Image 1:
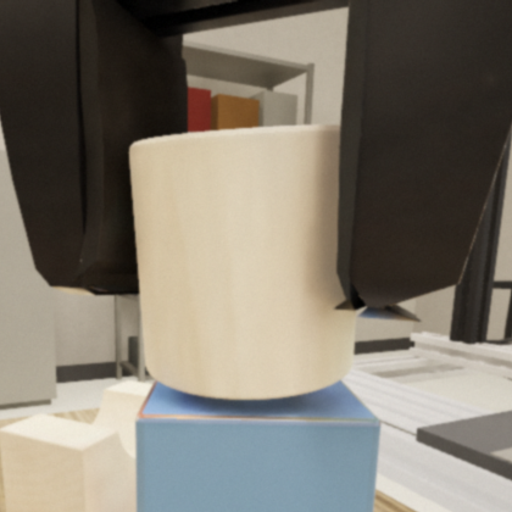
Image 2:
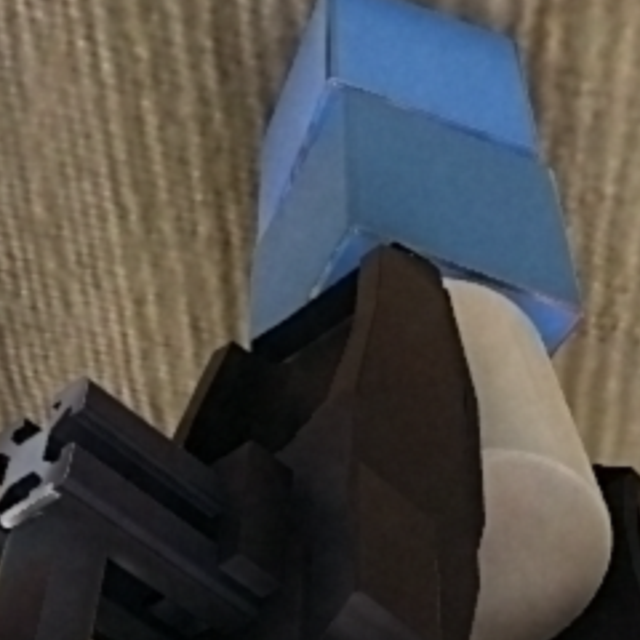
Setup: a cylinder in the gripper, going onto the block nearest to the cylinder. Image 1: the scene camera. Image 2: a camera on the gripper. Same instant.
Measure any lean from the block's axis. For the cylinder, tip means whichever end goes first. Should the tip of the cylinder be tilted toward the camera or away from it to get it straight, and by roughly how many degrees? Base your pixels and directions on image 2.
Toward the camera, 5°
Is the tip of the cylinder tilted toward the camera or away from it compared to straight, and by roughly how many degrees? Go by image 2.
Away from the camera, 5°
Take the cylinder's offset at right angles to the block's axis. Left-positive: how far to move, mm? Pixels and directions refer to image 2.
0.6 mm
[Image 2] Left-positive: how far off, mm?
-0.6 mm
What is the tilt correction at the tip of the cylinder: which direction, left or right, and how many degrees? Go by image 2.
Right, 6°
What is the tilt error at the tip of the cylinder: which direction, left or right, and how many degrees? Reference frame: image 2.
Left, 6°
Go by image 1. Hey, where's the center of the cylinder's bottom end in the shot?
(247, 359)
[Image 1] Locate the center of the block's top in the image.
(250, 386)
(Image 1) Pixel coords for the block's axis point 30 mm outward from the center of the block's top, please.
(258, 171)
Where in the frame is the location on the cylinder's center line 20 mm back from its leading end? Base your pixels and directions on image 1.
(245, 217)
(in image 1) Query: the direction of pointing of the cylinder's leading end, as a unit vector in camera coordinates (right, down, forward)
[0.04, 0.95, 0.32]
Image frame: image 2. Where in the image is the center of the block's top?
(412, 360)
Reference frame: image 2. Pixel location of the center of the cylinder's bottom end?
(419, 384)
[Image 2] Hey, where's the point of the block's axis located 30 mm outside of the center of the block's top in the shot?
(427, 561)
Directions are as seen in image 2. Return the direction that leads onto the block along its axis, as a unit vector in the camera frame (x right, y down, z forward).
[-0.09, -0.59, 0.80]
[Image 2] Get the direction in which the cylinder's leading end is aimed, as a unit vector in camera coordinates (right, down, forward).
[-0.20, -0.51, 0.84]
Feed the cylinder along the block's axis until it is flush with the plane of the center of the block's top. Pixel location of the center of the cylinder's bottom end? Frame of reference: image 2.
(418, 361)
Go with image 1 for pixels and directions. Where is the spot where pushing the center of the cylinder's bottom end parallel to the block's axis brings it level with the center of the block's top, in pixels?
(246, 386)
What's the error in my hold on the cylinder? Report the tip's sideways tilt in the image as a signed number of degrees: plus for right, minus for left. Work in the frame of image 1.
3°
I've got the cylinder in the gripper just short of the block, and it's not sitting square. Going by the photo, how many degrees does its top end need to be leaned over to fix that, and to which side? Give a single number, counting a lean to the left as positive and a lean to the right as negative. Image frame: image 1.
-3°
